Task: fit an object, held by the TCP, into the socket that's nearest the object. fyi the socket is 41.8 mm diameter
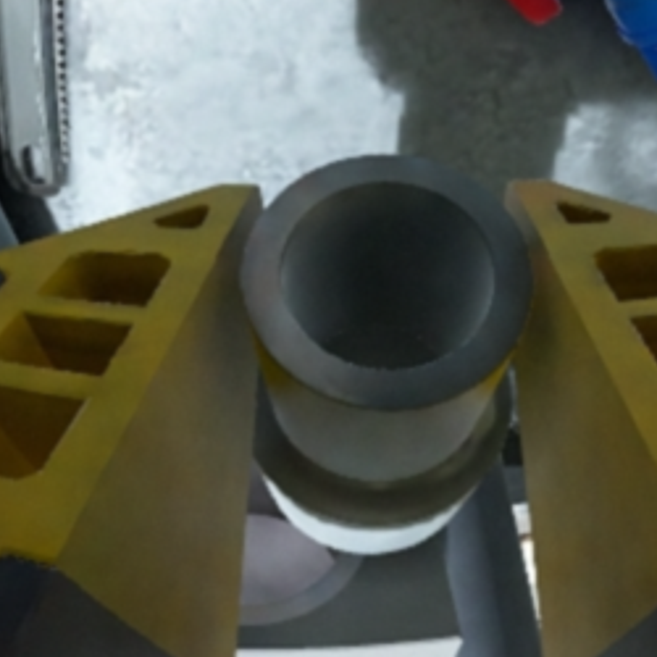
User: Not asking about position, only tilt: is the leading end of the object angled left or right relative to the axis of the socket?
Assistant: Right

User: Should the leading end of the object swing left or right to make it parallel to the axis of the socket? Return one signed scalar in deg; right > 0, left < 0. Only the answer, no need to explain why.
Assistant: -3

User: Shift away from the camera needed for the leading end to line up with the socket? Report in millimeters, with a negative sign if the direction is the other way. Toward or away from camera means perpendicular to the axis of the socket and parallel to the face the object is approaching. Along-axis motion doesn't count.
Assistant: -9.3

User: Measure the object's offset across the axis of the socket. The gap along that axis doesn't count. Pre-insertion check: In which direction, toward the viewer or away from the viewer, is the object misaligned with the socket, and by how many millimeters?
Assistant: Away from the viewer, 9.3 mm

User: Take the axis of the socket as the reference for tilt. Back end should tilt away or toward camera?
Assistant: away

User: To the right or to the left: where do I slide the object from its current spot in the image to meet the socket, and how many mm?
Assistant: To the left, 25.0 mm

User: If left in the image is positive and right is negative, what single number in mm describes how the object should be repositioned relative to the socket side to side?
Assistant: +25.0 mm

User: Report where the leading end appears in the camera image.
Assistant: (368, 456)

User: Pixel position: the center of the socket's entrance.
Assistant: (241, 515)

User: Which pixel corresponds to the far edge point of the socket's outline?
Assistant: (247, 436)

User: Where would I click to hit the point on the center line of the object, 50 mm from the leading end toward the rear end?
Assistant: (377, 377)

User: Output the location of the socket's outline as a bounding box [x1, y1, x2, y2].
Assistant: [136, 436, 347, 605]

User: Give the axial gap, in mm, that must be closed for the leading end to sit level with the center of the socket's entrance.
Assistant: 10.1 mm

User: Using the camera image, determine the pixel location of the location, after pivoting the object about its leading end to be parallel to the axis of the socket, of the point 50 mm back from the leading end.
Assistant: (388, 276)

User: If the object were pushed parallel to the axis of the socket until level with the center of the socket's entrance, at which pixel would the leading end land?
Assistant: (366, 482)

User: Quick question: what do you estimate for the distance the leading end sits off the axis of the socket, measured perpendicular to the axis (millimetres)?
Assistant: 26.7 mm
